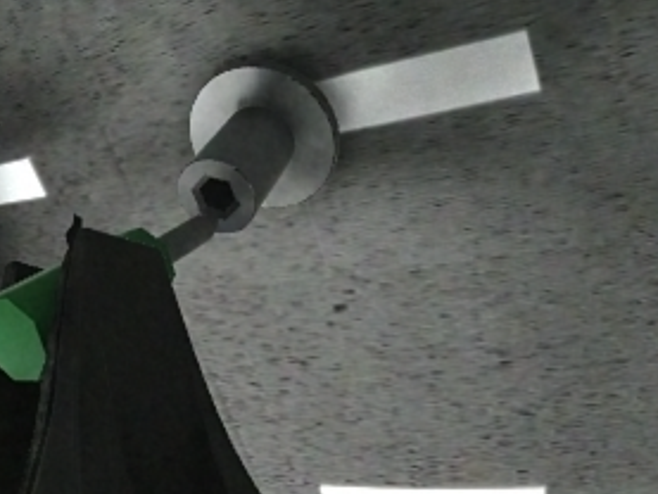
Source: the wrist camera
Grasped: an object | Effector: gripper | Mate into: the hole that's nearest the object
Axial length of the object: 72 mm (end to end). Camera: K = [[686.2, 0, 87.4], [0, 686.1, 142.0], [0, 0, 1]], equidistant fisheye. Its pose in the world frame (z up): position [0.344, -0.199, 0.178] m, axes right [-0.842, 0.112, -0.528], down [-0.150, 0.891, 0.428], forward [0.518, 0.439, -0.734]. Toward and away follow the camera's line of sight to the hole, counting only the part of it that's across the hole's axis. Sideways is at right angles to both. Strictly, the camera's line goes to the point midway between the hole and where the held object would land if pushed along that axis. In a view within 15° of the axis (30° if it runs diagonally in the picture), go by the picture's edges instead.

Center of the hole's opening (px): [215, 197]
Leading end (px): [214, 220]
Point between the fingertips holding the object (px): [77, 244]
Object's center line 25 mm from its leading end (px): [160, 253]
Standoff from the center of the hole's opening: 4 mm
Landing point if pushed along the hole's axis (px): [221, 211]
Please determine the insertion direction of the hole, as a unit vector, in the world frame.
[0.00, 0.00, -1.00]
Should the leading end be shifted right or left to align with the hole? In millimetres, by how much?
3 mm left
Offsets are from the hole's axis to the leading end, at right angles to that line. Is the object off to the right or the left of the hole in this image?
The right
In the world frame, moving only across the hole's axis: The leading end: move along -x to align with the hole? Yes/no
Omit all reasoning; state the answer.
No
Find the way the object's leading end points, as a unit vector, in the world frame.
[-0.11, 0.21, -0.97]
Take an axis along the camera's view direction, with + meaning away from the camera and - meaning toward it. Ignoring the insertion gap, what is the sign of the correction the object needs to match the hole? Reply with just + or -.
-
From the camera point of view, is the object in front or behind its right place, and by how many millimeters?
Behind, 2 mm
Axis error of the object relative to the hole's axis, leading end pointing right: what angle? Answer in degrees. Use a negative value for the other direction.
12.0
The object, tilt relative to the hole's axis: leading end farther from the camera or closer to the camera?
Farther
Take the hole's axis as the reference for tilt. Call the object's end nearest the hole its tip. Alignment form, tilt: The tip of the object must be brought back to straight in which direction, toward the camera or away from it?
The tip must be brought back 7.1° toward the camera.
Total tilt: 13.9°
